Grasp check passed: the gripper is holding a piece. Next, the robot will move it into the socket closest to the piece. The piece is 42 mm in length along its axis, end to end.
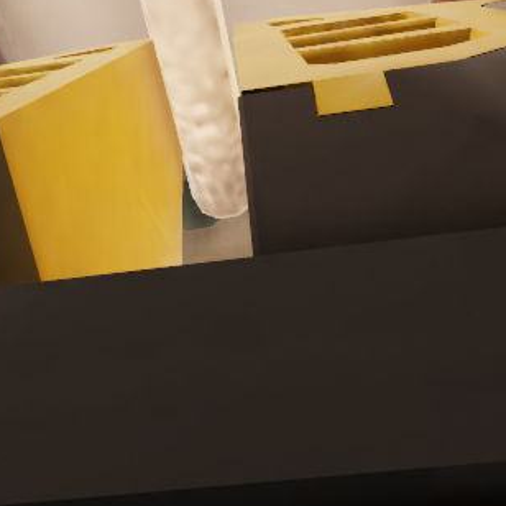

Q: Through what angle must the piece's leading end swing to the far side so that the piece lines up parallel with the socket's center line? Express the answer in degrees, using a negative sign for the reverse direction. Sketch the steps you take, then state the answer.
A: If it were straight, the piece would be seen about 47° from end-on
It's seen about 40° from end-on
Its tail end leans 47 - 40 = 7° to the near side, so its leading end points to the far side
=> -7
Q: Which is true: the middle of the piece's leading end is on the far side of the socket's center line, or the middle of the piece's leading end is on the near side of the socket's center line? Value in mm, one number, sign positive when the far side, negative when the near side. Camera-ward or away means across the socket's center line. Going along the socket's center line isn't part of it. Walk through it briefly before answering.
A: Leading end at [226, 198], socket at [196, 202]
Gap along the axis ≈ 2.5 mm
Pushed straight in, it lands at [229, 213]
Its miss has a component of 17.8 px to the near side
Scale that way ≈ 5.51 px/mm
Offset = 17.8 / 5.51 = 3.2 mm
=> -3.2
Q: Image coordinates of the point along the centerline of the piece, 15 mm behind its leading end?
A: [206, 113]
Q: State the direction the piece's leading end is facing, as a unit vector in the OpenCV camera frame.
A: [0.20, 0.73, 0.65]
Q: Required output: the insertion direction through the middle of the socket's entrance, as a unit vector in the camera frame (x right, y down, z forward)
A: [0.21, 0.80, 0.56]
